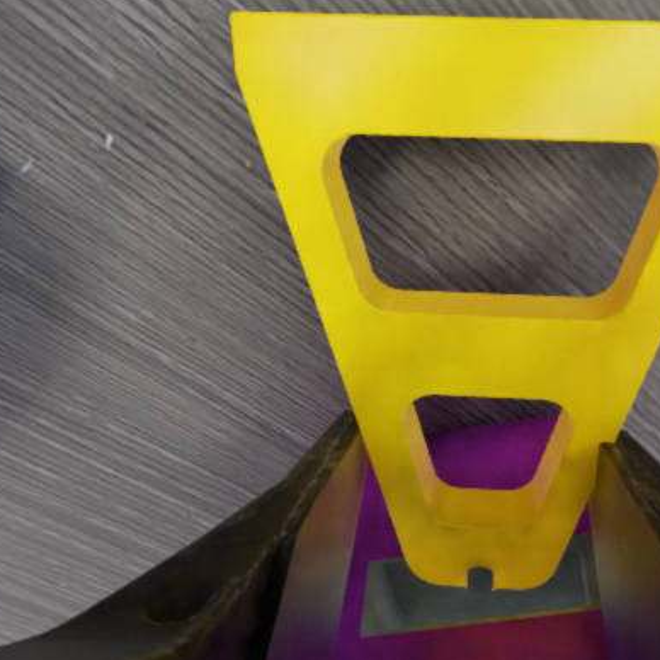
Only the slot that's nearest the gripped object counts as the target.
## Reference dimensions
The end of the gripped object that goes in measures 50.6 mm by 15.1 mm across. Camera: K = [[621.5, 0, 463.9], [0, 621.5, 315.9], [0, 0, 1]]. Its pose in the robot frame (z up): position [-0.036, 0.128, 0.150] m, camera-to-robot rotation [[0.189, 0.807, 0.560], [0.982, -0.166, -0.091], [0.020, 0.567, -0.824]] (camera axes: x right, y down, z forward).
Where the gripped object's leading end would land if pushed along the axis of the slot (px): (484, 583)
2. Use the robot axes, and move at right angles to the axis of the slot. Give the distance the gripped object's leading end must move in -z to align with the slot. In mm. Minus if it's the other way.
0.2
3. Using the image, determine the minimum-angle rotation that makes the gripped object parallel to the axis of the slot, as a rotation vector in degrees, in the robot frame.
[0, 13, 12]
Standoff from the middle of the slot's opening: 7.1 mm
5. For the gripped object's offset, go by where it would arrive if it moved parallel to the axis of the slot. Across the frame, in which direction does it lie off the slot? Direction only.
right
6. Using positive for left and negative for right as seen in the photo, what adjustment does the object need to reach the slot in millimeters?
+1.4 mm
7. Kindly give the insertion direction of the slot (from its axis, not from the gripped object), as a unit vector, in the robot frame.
[1.00, -0.01, 0.00]
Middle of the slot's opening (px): (479, 583)
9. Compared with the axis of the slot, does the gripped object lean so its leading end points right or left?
Left
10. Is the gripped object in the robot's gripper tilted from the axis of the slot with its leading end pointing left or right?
Left
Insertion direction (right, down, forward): [0.18, 0.81, 0.56]
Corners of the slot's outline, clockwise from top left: (380, 563), (578, 537), (591, 605), (373, 631)
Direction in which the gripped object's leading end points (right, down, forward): [-0.03, 0.93, 0.36]
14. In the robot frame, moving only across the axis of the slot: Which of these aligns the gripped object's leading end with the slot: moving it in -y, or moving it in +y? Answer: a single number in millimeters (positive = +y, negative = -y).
-1.5
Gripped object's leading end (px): (480, 567)
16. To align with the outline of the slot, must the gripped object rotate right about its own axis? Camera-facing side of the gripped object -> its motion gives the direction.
Yes
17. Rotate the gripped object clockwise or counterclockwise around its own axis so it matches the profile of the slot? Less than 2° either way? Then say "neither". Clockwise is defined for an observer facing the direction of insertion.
Counterclockwise
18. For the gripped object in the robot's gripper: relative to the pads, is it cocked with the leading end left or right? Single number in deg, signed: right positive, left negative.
0
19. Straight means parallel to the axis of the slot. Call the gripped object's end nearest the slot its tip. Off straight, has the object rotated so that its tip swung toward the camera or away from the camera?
Toward the camera
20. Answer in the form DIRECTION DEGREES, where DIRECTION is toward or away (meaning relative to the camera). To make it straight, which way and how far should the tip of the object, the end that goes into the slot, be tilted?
away 11
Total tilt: 18°
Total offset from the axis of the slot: 1.5 mm
